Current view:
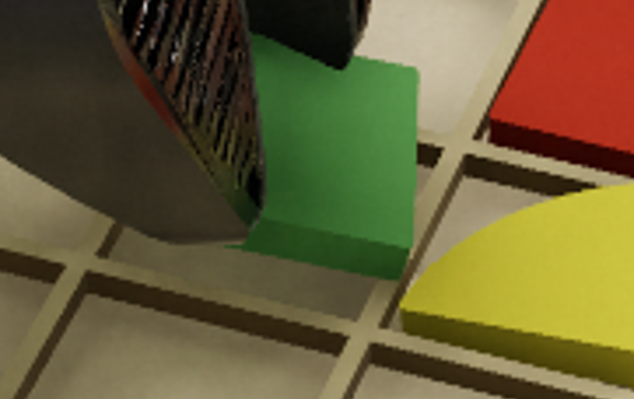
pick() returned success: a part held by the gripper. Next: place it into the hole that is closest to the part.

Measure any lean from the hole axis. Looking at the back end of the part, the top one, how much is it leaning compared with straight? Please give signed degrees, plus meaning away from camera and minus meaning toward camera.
-3°
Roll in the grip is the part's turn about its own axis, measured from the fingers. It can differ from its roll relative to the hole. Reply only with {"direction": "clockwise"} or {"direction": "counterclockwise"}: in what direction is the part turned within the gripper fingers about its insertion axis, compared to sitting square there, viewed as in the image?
{"direction": "counterclockwise"}
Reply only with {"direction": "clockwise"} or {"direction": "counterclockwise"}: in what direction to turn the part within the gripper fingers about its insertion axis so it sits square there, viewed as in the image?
{"direction": "clockwise"}
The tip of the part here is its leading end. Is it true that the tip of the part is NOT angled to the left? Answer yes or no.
no
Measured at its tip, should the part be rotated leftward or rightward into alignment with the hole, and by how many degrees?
Rightward, 13°
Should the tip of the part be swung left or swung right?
It should be swung right.
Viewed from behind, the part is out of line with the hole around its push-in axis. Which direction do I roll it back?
Clockwise
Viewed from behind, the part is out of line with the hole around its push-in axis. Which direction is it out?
Counterclockwise
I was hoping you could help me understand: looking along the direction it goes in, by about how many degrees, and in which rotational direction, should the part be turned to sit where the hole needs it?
17° clockwise
